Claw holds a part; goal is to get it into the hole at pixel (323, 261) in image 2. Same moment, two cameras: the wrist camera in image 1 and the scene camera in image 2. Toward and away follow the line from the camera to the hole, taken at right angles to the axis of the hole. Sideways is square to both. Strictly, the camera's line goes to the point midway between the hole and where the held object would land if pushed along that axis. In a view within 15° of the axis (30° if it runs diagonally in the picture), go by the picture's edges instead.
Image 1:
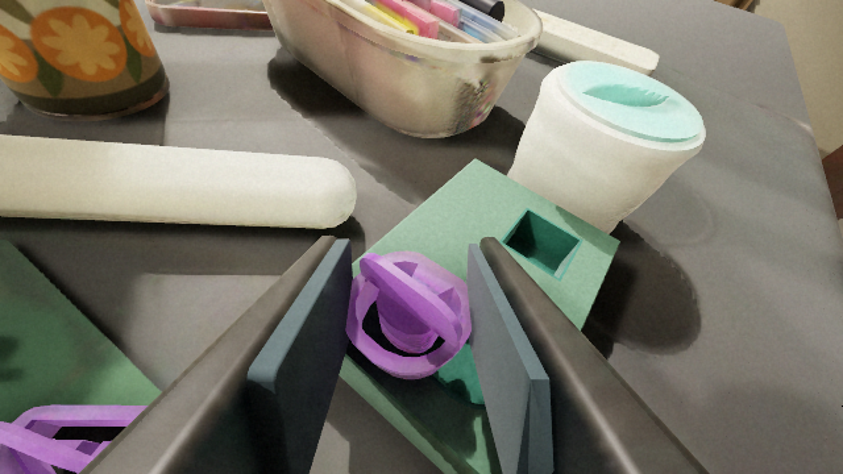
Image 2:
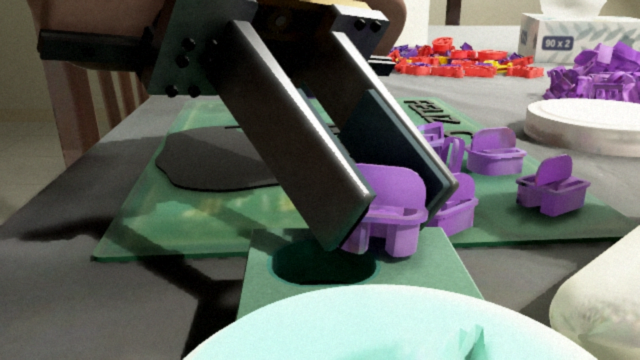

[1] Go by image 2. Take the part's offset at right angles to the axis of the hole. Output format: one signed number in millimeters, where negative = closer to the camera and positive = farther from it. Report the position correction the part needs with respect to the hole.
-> -10.3

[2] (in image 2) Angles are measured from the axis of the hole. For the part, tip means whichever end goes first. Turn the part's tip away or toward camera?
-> away
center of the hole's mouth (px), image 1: (475, 340)
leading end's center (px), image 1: (409, 325)
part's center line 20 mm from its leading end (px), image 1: (408, 285)
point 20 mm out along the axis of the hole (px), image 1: (501, 304)
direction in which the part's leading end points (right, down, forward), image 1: [-0.02, 0.61, 0.79]
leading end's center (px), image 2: (373, 241)
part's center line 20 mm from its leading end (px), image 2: (381, 176)
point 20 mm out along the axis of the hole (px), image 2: (324, 195)
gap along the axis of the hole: 1.9 mm
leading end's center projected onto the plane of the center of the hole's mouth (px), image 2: (373, 247)
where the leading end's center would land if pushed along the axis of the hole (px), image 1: (408, 328)

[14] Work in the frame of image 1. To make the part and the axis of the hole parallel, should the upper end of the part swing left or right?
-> right

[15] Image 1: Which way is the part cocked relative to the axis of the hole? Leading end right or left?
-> right
